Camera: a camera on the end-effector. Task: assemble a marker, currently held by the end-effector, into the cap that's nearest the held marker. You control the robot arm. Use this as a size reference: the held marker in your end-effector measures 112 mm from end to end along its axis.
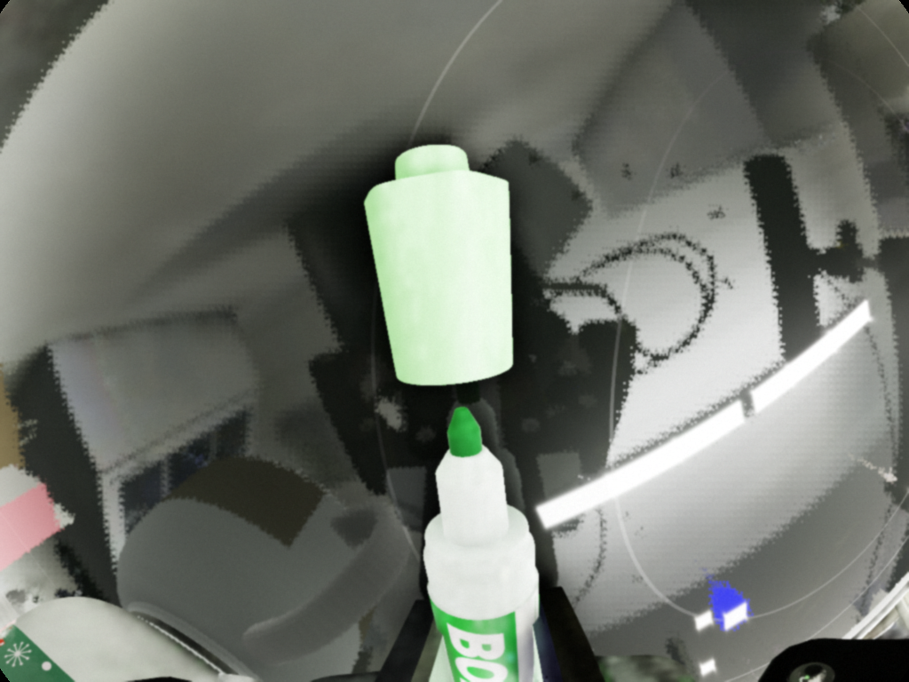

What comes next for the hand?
It's lined up and straight, so slide it straight in.
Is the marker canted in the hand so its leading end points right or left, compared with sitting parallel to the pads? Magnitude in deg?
0 degrees
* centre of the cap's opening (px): (454, 369)
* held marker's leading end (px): (461, 408)
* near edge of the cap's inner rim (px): (456, 382)
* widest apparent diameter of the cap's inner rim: 106 px
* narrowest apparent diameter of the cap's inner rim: 23 px
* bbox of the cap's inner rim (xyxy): [402, 357, 507, 383]
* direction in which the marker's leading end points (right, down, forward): [-0.12, -0.98, -0.14]
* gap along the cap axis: 5 mm
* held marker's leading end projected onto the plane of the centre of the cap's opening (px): (456, 371)
